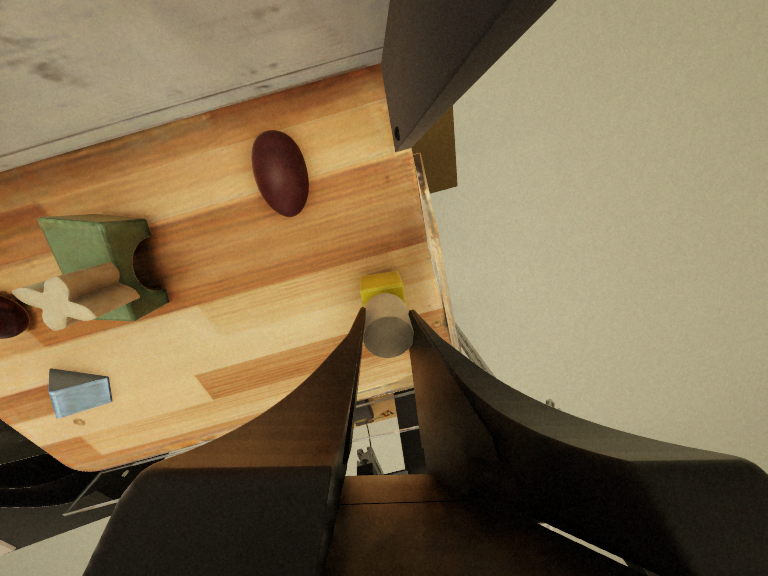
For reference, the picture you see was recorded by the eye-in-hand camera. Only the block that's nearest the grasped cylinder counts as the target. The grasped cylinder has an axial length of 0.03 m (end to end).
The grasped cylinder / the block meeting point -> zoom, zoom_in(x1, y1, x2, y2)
zoom_in(330, 240, 430, 340)
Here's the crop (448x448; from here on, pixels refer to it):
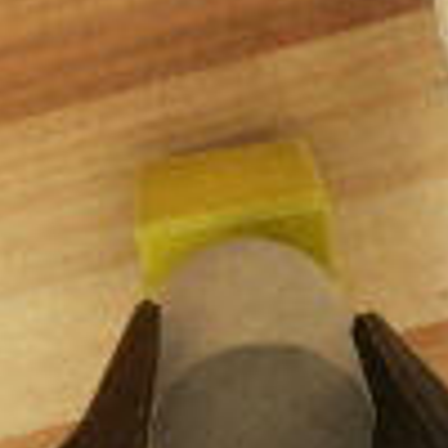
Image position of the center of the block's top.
(244, 296)
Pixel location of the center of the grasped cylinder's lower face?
(246, 322)
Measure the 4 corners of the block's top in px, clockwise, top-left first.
(132, 230), (327, 196), (348, 358), (167, 391)
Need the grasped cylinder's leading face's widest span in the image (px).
191 px
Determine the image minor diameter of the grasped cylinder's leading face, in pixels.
167 px
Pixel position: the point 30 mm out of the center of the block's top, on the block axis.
(266, 405)
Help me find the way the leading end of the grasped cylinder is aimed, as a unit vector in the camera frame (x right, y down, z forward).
[-0.06, -0.39, 0.92]
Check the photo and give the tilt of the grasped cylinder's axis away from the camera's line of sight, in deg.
29°
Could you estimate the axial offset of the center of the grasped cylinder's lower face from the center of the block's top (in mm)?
2.4 mm
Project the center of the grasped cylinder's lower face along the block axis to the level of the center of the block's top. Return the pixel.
(245, 315)
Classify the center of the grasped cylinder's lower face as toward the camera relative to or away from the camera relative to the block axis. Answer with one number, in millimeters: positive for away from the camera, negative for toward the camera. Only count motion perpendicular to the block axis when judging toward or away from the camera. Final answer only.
3.1
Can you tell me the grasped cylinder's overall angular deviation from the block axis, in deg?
2°
